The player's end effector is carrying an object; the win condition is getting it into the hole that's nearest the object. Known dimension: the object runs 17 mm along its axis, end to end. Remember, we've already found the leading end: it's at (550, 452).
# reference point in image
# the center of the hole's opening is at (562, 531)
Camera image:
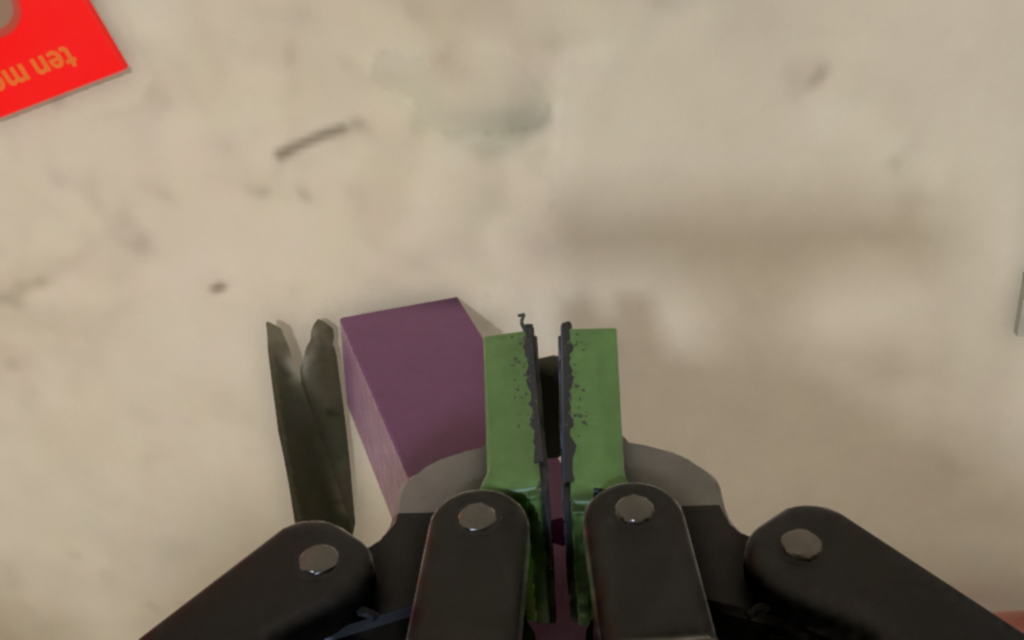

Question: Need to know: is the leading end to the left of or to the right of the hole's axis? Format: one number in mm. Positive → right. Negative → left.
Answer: -2.8

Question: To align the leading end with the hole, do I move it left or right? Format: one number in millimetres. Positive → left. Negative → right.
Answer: -2.8
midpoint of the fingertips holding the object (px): (553, 380)
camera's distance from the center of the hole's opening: 17.8 cm
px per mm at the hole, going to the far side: 4.2

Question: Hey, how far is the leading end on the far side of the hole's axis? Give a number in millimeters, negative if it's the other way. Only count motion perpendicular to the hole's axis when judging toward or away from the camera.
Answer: 1.7

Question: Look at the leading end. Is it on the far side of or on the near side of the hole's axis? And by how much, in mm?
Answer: far side, 1.7 mm
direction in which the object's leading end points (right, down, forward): [-0.02, 0.90, 0.44]

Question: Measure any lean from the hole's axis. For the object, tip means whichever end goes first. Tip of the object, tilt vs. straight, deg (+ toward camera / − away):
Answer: 7°

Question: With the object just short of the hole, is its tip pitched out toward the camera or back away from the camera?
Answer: Out toward the camera
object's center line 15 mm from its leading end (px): (553, 372)
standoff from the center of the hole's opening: 15.7 mm
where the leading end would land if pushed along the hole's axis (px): (546, 523)
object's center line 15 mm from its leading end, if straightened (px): (553, 379)
